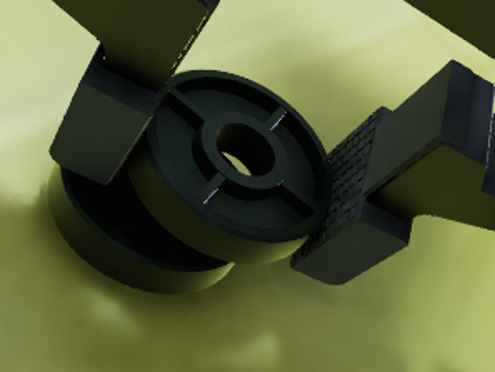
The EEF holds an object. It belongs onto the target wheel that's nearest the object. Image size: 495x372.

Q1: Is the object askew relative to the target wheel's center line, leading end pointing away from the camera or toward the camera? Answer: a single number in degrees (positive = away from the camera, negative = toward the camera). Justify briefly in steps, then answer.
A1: Leading end at x=225, y=176
10 mm back along its center line: x=260, y=130
If it were straight, that would be at x=261, y=125
The difference has a component of 4.3 px toward the camera
At about 4.66 px/mm, that's 4.3 / 4.66 = 0.9 mm
Its rear end leans asin(0.9 / 10) = 5° that way, so its leading end points away from the camera
=> 5

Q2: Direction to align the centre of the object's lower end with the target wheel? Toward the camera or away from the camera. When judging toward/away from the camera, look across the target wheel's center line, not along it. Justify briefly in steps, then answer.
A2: Leading end at x=225, y=176, target wheel at x=166, y=185
Gap along the axis ≈ 5.3 mm
Pushed straight on, it lands at x=207, y=201
Its miss has a component of 8.3 px away from the camera
Scale that way ≈ 5.04 px/mm
Offset = 8.3 / 5.04 = 1.6 mm
=> toward

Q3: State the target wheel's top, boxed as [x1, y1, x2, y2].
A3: [62, 109, 256, 270]

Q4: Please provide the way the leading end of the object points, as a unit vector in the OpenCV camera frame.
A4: [-0.55, 0.53, 0.64]

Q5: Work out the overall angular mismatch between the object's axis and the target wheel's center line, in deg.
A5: 5
